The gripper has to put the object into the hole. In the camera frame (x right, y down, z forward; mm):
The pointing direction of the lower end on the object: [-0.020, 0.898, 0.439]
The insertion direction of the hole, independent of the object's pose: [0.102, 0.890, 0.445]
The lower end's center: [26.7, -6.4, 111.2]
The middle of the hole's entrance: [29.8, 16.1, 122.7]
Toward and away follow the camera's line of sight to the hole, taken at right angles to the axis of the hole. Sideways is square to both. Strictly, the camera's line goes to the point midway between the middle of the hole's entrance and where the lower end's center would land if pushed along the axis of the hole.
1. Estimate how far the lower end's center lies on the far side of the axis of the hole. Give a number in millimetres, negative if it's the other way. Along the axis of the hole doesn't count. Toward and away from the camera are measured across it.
-0.3

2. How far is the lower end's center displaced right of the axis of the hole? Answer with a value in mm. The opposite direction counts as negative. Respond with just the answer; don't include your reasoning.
-0.4

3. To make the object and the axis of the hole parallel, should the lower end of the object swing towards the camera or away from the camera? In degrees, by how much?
2° away

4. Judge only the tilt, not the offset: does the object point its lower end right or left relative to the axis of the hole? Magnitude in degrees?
7° left
